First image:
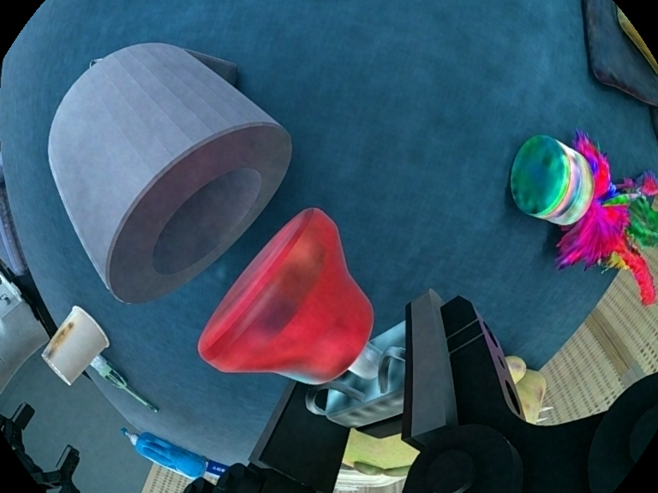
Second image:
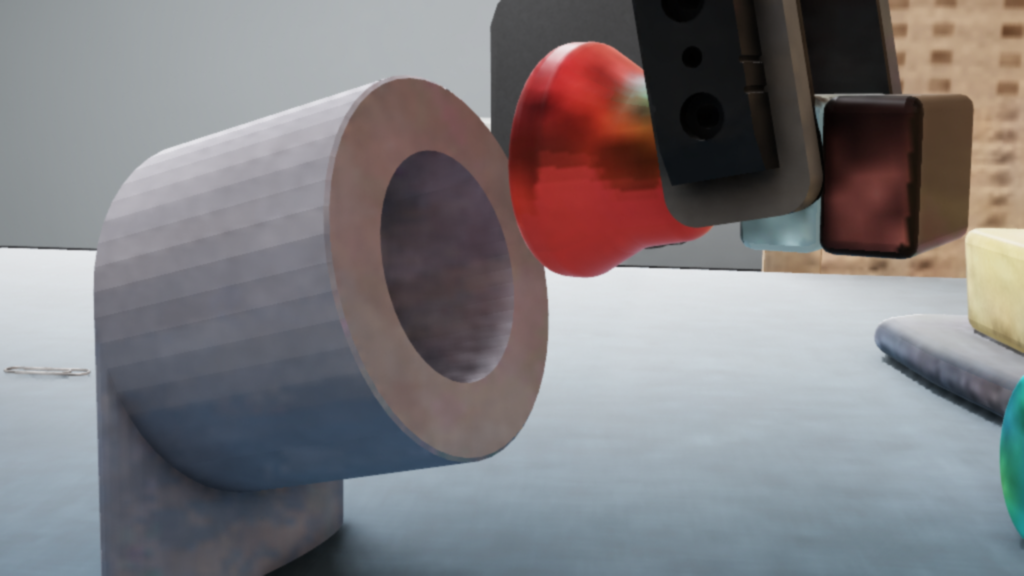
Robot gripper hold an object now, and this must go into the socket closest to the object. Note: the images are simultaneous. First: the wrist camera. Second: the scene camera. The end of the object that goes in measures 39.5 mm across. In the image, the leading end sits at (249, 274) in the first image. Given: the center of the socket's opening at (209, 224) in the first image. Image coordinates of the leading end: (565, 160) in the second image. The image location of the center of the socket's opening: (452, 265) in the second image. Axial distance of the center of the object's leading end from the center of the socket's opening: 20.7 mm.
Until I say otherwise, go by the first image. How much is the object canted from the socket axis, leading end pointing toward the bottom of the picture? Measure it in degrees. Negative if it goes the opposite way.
6
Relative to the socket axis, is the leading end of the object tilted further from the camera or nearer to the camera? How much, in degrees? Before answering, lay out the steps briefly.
Leading end at (249, 274)
50 mm back along its center line: (397, 380)
If it were straight, that would be at (408, 412)
The difference has a component of 24.2 px further from the camera
At about 2.04 px/mm, that's 24.2 / 2.04 = 11.9 mm
Its back end leans asin(11.9 / 50) = 14° that way, so its leading end points nearer to the camera
So: Nearer, 14°
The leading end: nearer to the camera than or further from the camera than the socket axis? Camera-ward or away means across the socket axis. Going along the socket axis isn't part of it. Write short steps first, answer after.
The first image: leading end at (249, 274), socket at (209, 224)
The second image: leading end at (565, 160), socket at (452, 265)
Let g be the gap along the axis, d the offset away from the first image's camera, and s the offset downward in the first image
s ≈ 1.2 mm
In the first image it looks 13.0 mm out along the axis: 0.93 g + 0.37 d = 13.0
In the second image it looks -13.4 mm across the axis (down is positive): 0.75 d - 0.66 s = -13.4
Solving: g = 20.7 mm, d = -16.8 mm
So: Nearer
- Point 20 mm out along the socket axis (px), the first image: (257, 275)
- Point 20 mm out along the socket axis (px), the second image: (552, 243)
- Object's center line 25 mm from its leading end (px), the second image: (699, 164)
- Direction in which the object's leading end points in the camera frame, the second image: [-0.84, -0.08, 0.54]
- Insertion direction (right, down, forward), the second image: [-0.85, 0.18, 0.50]
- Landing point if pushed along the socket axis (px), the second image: (465, 186)
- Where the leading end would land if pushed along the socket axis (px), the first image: (188, 208)
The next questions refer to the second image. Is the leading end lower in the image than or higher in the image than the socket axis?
Higher
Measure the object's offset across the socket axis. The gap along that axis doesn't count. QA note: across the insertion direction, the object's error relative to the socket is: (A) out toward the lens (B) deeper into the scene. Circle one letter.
B
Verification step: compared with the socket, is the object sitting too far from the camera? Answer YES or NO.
YES
